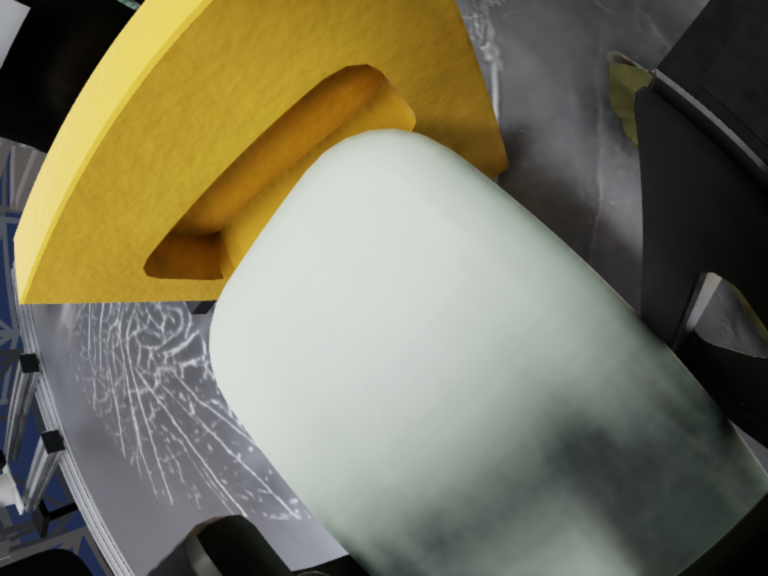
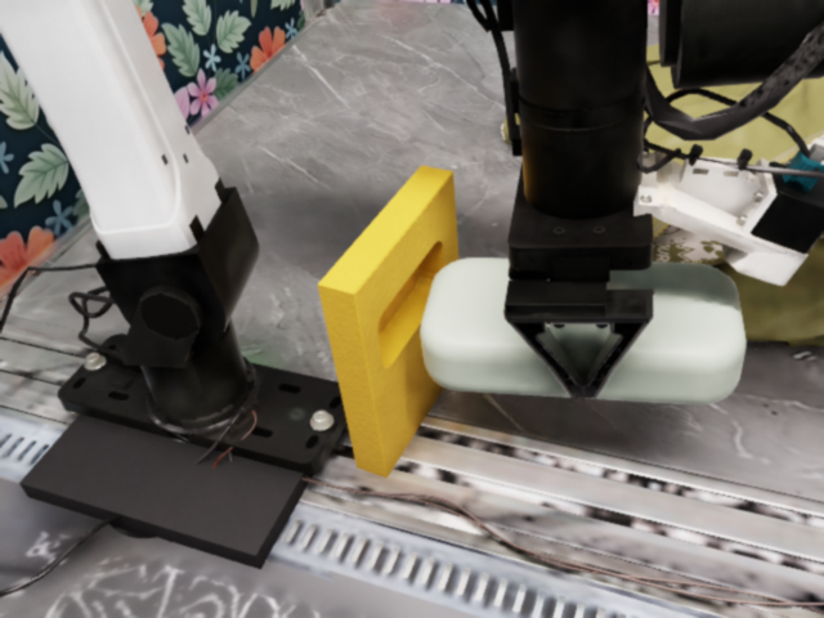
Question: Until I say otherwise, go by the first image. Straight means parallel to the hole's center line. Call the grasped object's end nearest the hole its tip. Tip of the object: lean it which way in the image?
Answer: Right
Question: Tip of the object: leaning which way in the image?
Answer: Left
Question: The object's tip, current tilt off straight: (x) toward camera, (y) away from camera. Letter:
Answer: y
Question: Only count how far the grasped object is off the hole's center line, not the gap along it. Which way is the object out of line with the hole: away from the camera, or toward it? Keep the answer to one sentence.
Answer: It is out of line away from the camera.
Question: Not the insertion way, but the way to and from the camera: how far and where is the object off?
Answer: 9 mm too far from the camera
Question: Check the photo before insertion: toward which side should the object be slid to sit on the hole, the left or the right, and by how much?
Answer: The left, 1 mm
